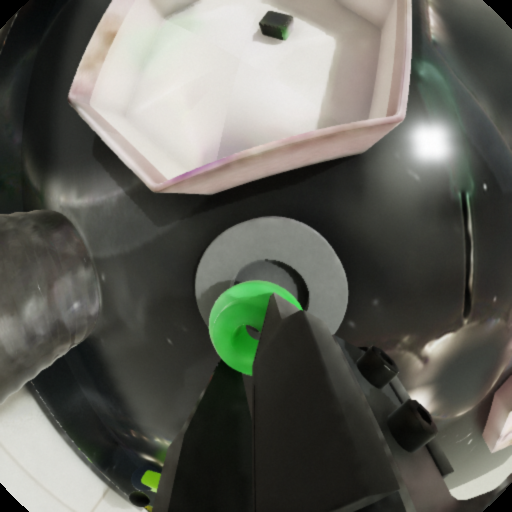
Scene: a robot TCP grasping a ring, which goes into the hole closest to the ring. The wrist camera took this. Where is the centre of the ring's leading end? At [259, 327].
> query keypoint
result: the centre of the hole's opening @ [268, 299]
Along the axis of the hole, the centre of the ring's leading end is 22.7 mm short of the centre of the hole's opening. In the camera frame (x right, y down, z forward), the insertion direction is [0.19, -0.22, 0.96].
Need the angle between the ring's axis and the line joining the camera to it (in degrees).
26°

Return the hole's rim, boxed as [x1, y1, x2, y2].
[228, 259, 309, 334]

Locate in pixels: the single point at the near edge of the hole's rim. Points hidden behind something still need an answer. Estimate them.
[281, 261]

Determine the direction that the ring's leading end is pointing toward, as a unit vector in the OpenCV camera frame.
[0.30, -0.05, 0.95]

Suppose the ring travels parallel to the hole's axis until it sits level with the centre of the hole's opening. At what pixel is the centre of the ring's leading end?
[269, 301]

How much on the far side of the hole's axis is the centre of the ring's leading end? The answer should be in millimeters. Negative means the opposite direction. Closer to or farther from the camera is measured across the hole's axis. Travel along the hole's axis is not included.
+0.6

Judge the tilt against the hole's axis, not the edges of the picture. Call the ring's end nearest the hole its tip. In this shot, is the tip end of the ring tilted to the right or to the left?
It's tilted to the right.

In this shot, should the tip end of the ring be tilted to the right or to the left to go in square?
It should be tilted to the left.

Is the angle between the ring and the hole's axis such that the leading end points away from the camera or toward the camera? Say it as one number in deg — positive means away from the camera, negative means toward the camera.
+7

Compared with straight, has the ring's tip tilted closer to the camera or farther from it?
Farther from the camera.

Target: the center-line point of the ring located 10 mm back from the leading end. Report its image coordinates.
[249, 338]

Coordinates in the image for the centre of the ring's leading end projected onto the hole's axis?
[258, 325]
